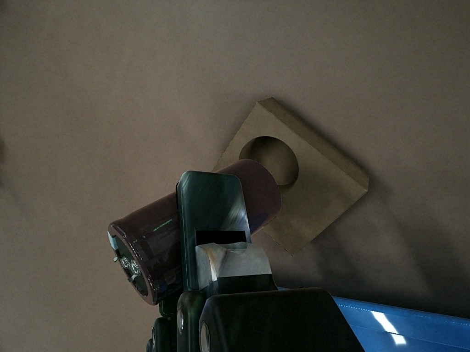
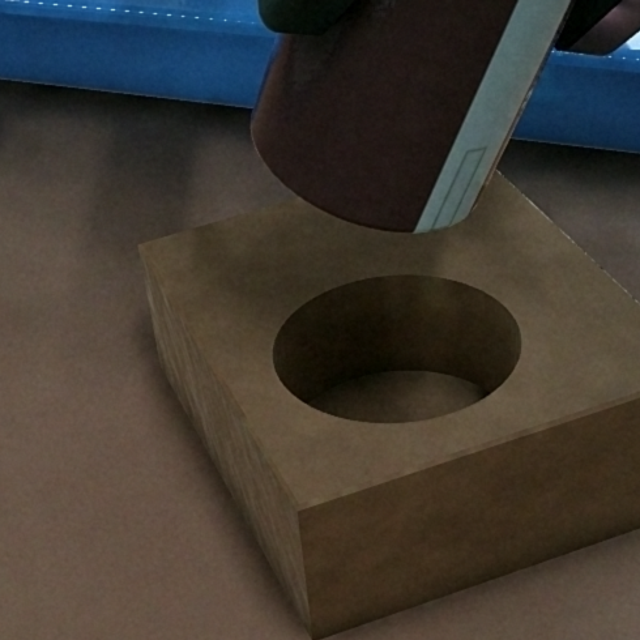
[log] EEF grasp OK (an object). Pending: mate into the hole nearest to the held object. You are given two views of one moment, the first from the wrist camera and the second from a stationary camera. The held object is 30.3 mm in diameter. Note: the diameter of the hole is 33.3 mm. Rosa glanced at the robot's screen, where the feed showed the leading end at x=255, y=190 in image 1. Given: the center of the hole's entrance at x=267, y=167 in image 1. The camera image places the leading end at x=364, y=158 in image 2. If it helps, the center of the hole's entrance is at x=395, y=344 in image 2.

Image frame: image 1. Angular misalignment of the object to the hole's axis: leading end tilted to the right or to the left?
right
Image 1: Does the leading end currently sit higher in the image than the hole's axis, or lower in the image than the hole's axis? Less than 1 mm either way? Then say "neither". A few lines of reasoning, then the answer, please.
Leading end at x=255, y=190, hole at x=267, y=167
Gap along the axis ≈ 26.4 mm
Pushed straight in, it lands at x=274, y=171
Its miss has a component of 2.7 px toward the bottom of the picture
Scale that way ≈ 1.79 px/mm
Offset = 2.7 / 1.79 = 1.5 mm
=> lower
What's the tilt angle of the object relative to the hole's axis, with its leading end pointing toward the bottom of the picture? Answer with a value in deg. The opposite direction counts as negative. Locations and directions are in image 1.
-8
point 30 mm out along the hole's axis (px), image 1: x=244, y=188
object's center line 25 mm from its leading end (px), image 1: x=212, y=215
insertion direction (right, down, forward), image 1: [0.43, -0.33, 0.84]
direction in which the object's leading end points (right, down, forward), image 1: [0.72, -0.38, 0.58]
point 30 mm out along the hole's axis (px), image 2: x=384, y=143
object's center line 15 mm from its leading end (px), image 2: x=406, y=53
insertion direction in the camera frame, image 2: [0.13, 0.74, 0.67]
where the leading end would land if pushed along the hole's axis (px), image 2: x=375, y=330
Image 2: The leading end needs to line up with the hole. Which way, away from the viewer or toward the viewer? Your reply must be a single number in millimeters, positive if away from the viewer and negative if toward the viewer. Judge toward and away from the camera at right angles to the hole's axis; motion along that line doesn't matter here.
-3.5
